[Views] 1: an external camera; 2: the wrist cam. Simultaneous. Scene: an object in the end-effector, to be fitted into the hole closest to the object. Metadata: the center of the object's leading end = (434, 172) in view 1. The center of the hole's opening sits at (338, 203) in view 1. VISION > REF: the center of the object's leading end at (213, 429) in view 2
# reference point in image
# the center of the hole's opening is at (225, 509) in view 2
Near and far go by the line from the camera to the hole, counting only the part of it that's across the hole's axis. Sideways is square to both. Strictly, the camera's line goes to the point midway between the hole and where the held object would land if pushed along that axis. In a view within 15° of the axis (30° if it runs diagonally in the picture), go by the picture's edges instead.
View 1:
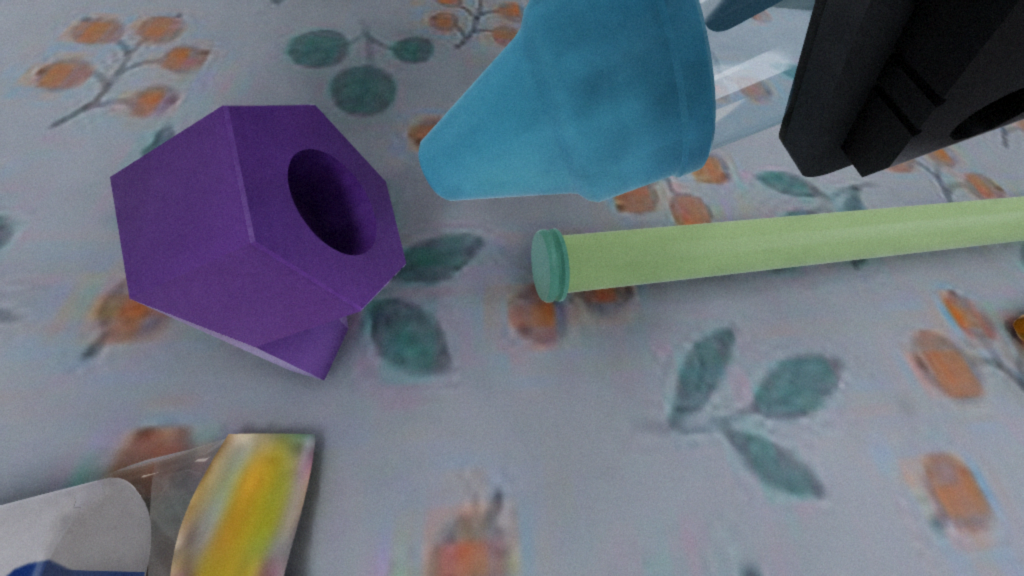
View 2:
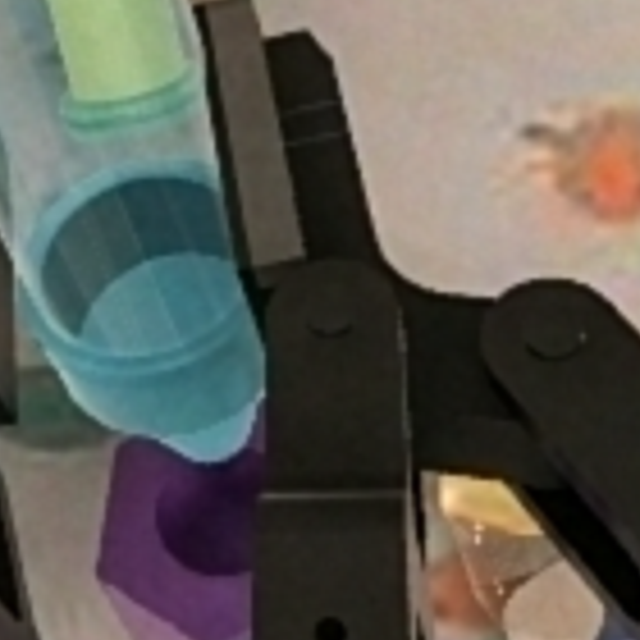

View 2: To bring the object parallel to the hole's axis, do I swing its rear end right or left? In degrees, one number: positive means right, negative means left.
1

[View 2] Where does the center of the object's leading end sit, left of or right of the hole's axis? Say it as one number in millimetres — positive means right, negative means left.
2.6

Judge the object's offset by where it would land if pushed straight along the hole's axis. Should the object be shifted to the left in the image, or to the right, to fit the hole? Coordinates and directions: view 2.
It should be shifted to the left.

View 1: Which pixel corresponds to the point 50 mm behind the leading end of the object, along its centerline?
(726, 36)

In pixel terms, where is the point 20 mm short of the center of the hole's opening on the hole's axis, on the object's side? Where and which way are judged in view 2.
(199, 444)

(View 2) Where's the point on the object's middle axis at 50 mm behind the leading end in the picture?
(128, 220)

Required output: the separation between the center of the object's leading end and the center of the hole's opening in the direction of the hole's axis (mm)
22.5 mm

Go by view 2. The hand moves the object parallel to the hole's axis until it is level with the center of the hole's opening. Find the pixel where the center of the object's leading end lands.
(240, 503)

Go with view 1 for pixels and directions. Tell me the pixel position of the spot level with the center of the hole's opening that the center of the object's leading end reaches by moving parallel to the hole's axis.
(339, 214)

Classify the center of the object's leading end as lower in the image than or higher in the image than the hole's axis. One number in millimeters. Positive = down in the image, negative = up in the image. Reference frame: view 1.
2.1

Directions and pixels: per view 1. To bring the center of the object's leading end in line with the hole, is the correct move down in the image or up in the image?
Up
